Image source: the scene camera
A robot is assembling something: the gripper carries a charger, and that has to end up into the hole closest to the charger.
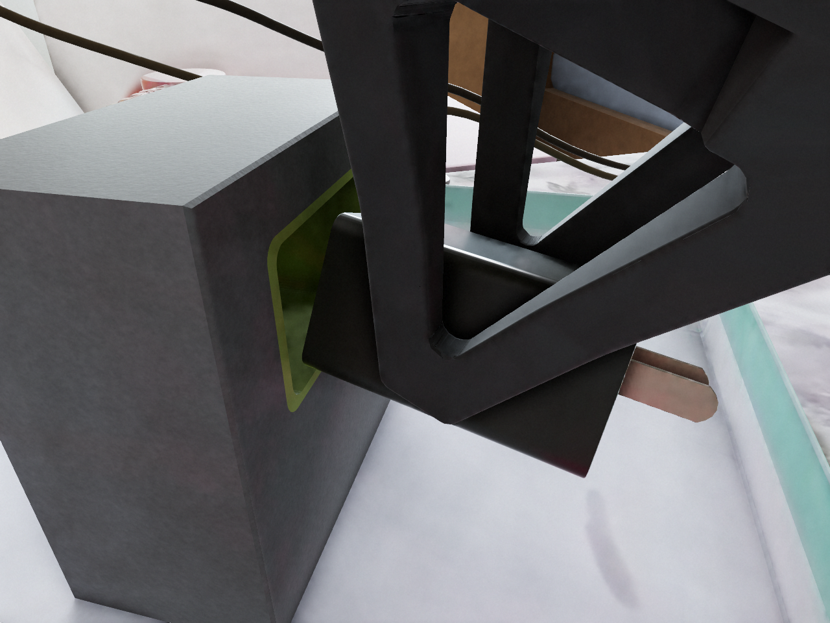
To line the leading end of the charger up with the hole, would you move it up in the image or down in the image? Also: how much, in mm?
0 mm
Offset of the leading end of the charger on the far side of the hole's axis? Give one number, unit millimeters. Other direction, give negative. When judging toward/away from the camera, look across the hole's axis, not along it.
+1
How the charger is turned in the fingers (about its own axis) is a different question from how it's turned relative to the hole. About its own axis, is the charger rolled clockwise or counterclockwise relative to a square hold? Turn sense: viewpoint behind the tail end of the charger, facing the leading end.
Clockwise
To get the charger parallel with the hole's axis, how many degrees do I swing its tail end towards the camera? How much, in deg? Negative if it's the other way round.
-5
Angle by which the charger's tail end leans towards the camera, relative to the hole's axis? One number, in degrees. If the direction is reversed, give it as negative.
+5
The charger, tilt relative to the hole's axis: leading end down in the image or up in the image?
Up
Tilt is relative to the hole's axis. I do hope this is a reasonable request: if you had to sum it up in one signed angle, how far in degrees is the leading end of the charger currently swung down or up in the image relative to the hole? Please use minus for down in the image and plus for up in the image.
+12°
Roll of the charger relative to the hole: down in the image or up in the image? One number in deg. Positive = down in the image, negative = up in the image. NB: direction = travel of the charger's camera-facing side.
-20
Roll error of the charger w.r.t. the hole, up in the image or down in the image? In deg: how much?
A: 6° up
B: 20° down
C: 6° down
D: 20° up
D
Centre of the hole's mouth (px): x=330, y=276
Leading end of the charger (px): x=364, y=280
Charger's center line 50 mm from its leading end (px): x=609, y=366
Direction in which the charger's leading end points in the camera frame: [-0.90, -0.32, 0.28]
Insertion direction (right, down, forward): [-0.97, -0.12, 0.21]
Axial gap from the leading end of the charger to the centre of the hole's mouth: 7 mm
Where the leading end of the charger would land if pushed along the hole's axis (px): x=331, y=276
